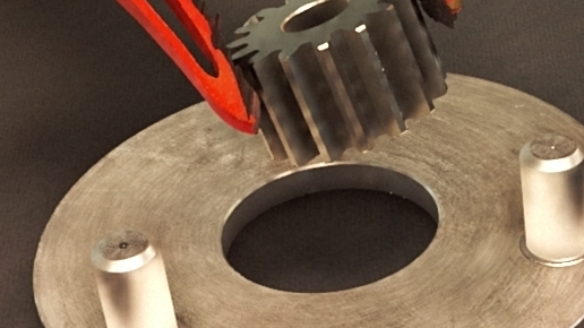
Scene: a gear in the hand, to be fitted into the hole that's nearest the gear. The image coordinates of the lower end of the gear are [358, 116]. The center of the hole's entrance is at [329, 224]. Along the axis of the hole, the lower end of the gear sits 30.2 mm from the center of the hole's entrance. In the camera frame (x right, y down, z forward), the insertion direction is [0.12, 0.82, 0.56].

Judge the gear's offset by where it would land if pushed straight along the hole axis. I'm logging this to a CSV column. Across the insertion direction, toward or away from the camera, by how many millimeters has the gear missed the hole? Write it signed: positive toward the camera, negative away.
3.9
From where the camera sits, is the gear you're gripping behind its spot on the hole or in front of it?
In front
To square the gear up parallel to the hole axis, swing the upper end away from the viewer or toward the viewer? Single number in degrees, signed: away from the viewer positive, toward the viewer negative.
-10.3
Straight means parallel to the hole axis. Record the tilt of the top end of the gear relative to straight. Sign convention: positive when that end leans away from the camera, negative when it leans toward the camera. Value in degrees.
10.3°
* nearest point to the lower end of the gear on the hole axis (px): [311, 113]
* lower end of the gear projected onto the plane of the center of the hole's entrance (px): [374, 227]
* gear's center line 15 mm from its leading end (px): [332, 56]
